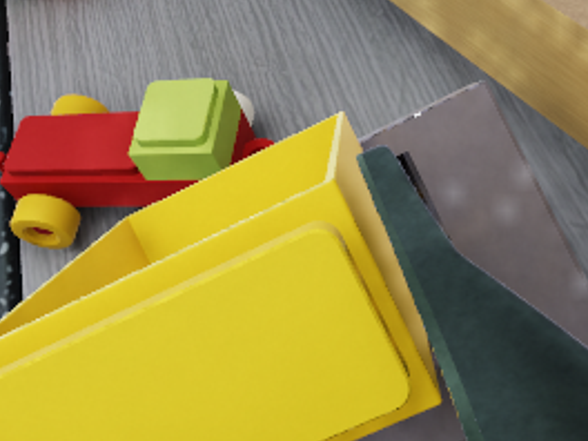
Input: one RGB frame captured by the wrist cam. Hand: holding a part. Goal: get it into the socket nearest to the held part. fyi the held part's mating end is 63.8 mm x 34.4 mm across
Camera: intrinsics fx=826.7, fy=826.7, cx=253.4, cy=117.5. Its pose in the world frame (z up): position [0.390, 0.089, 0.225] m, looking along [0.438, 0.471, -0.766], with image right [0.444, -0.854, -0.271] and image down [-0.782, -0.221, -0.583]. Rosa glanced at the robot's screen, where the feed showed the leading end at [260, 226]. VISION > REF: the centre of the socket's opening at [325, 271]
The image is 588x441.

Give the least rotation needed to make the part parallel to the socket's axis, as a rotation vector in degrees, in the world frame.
[0, 6, 3]
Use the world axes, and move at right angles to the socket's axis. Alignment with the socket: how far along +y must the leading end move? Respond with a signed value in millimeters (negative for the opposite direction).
-18
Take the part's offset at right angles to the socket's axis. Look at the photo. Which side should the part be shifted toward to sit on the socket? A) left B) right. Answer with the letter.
B
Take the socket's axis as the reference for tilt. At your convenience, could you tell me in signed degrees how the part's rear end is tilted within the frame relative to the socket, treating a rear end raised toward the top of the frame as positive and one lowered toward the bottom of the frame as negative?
-6°
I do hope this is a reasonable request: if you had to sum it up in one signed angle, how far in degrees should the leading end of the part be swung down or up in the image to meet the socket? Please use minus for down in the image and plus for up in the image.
-6°
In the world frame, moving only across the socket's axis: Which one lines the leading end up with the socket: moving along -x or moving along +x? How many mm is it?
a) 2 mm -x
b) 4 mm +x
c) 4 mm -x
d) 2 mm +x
c
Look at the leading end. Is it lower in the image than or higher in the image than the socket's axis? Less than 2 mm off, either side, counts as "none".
higher
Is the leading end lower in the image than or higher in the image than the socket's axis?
higher
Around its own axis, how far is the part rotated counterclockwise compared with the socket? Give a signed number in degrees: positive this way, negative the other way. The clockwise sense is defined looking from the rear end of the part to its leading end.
0
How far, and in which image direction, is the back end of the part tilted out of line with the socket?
3° to the left
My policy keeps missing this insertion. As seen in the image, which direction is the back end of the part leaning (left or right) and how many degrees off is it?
Left, 3 degrees
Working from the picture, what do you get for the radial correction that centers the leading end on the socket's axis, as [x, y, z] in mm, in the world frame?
[-3.6, -17.7, -11.2]
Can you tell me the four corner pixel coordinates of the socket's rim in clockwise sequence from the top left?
[181, 261], [407, 151], [473, 281], [243, 390]
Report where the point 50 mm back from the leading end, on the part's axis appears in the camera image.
[231, 283]
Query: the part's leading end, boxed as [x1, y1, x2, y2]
[122, 110, 404, 336]
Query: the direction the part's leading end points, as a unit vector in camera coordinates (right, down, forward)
[0.12, -0.10, 0.99]
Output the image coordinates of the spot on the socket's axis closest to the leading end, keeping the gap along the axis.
[326, 279]
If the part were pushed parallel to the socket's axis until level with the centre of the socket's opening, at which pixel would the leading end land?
[263, 221]
